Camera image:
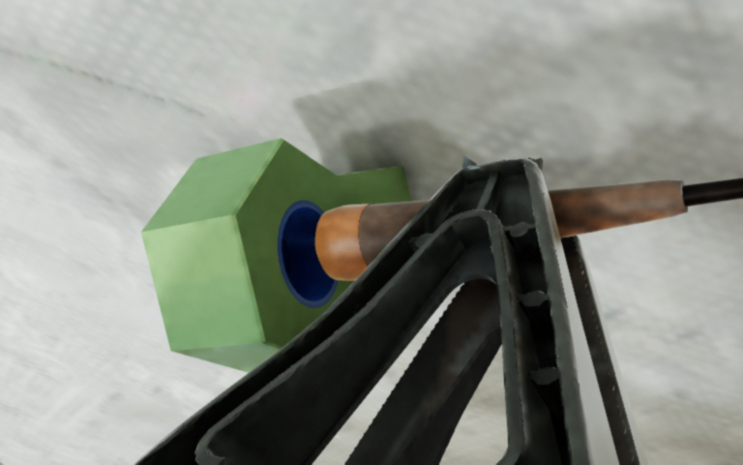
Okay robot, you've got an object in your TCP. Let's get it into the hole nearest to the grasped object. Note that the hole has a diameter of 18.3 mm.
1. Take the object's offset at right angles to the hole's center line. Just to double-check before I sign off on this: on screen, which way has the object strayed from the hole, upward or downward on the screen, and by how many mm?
Upward, 1 mm
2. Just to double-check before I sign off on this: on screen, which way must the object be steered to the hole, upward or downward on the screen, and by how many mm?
Downward, 1 mm
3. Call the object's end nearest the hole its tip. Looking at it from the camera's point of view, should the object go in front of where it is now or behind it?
behind
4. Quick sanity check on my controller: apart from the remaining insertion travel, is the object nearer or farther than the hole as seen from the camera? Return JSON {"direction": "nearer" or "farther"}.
{"direction": "nearer"}
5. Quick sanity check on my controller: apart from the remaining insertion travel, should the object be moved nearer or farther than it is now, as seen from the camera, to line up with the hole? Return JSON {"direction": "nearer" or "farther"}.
{"direction": "farther"}
